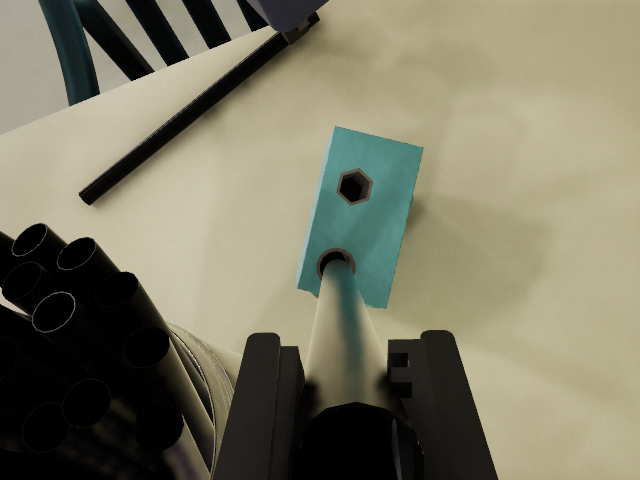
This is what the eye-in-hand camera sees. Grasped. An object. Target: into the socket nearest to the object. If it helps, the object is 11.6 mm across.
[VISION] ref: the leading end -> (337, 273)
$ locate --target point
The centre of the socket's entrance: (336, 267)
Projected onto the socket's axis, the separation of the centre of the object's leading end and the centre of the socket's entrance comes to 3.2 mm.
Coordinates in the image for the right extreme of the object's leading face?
(351, 273)
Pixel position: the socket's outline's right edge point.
(352, 267)
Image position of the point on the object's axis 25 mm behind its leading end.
(338, 278)
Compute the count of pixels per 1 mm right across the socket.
2.4
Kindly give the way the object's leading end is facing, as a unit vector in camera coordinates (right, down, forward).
[0.02, -0.03, 1.00]
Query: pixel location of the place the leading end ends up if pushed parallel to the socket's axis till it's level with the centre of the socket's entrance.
(336, 272)
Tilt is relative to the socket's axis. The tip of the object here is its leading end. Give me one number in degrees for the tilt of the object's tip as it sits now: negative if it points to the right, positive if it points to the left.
-4.4°
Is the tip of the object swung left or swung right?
It's swung right.
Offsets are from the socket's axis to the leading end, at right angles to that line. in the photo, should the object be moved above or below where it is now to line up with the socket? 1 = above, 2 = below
1
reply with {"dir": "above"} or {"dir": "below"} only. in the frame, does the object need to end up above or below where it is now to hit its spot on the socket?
{"dir": "above"}
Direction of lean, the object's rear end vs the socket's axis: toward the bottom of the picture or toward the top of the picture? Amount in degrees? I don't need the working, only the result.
0.9 degrees down
